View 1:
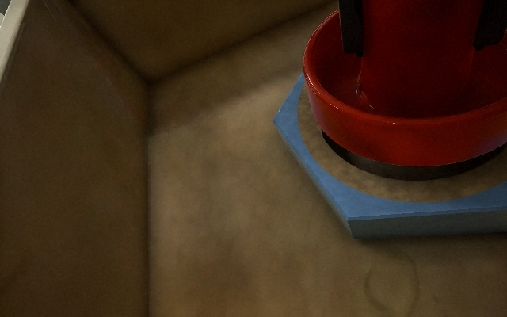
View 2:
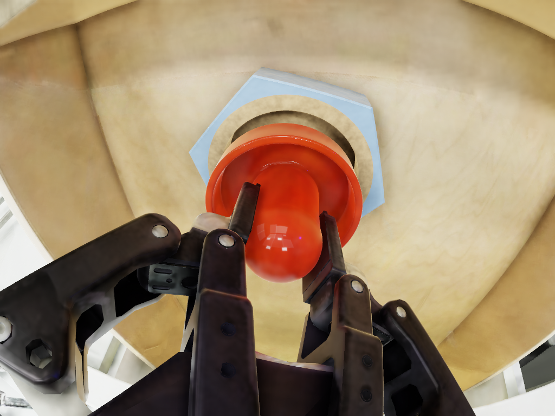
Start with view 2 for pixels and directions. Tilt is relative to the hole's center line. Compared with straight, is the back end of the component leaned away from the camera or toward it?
Toward the camera

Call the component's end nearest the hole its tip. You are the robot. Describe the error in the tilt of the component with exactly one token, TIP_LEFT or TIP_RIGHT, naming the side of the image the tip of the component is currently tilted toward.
TIP_LEFT

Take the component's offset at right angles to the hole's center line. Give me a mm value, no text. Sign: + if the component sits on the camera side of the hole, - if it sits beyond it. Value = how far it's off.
-3.2

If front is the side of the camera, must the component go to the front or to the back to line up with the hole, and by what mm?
To the front, 3.2 mm.

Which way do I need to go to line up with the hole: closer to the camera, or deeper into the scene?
Closer to the camera.

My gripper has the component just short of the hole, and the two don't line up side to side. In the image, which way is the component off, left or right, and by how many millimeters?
Left, 0.7 mm
